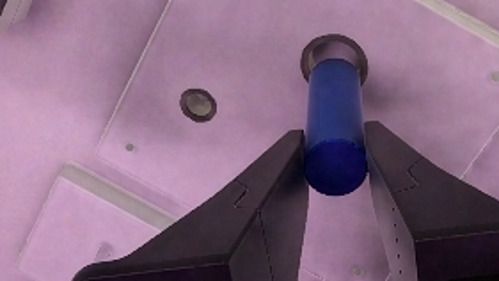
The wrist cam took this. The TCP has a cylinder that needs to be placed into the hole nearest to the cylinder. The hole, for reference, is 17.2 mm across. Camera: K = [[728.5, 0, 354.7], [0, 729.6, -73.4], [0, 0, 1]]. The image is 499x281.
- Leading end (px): [334, 81]
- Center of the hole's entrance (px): [334, 65]
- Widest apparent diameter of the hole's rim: 54 px
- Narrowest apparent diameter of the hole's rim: 48 px
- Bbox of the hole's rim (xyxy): [307, 41, 360, 89]
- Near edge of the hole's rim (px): [341, 42]
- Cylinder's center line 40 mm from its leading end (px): [336, 148]
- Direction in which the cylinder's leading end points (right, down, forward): [-0.04, -0.23, 0.97]
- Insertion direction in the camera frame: [0.13, -0.30, 0.95]
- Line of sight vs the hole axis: 29.6 degrees
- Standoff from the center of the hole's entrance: 3.1 mm
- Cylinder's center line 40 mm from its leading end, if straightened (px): [310, 157]
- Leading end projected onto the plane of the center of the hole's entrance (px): [335, 76]

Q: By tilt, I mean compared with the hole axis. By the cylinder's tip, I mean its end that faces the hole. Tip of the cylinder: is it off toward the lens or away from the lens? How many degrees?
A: Away from the lens, 6.7°

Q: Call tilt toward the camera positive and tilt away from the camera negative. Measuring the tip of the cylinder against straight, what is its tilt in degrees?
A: -6.7°

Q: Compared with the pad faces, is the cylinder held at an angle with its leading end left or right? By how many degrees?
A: Left, 0.6 degrees

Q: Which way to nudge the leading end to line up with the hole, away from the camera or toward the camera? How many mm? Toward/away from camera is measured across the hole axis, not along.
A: Toward, 3.5 mm

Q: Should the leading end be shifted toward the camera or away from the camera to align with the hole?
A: Toward
